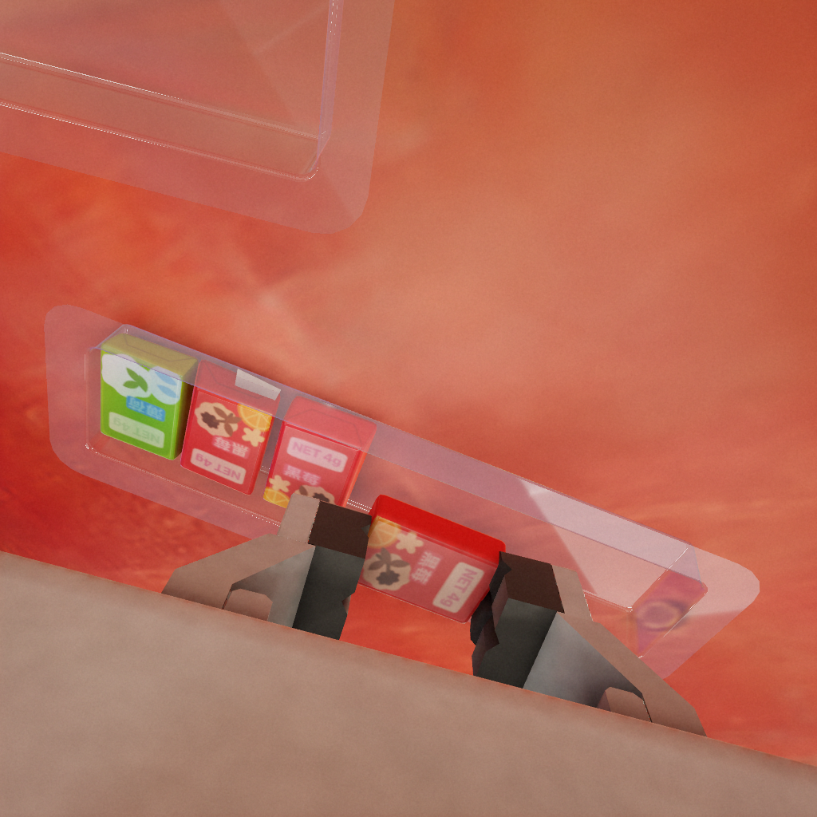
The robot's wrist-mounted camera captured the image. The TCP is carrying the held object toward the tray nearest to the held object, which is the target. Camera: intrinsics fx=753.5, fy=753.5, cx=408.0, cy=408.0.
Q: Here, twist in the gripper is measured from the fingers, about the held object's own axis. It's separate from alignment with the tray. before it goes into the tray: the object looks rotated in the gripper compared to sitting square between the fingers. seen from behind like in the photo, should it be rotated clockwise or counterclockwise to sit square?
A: counterclockwise

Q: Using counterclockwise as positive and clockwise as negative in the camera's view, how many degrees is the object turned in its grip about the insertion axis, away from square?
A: -7°

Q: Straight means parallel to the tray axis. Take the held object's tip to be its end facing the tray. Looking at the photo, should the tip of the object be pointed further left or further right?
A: It should be pointed further right.

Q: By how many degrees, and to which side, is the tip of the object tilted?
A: 6° to the left

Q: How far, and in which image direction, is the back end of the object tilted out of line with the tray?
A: 6° to the right

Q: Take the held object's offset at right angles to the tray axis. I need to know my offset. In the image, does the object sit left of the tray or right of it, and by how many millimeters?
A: Right of it, 10 mm

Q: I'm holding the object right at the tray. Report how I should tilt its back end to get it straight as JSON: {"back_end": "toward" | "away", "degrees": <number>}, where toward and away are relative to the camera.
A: {"back_end": "away", "degrees": 11}

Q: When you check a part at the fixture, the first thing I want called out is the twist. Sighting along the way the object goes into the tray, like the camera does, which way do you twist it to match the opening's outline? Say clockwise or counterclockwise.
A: counterclockwise

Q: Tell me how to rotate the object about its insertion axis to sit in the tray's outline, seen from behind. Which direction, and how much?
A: Counterclockwise, 5 degrees

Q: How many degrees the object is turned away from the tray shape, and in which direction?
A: 5° clockwise
